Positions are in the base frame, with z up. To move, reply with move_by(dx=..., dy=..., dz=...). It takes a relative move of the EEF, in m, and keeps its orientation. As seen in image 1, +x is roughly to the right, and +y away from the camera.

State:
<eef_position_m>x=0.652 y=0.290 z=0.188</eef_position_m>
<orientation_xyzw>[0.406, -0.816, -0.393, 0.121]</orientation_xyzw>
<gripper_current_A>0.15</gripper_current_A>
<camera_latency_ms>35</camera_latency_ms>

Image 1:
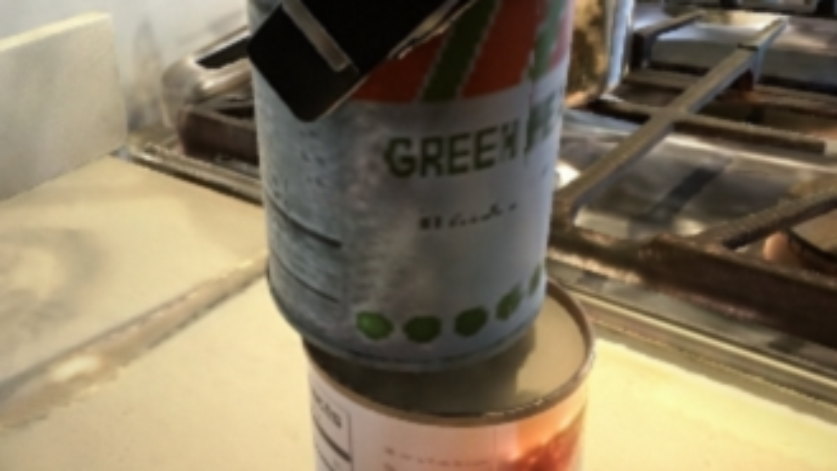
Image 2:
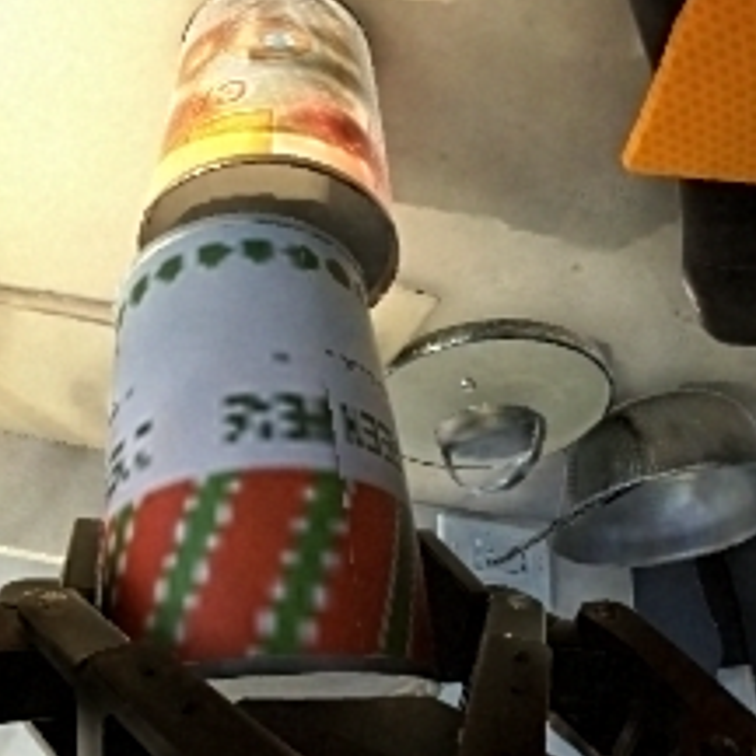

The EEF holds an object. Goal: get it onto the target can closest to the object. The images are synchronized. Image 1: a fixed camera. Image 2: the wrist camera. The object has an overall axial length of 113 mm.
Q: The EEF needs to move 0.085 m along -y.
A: move_by(dx=0.000, dy=-0.085, dz=0.000)
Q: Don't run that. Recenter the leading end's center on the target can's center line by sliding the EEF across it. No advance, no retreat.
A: move_by(dx=0.009, dy=-0.013, dz=0.000)
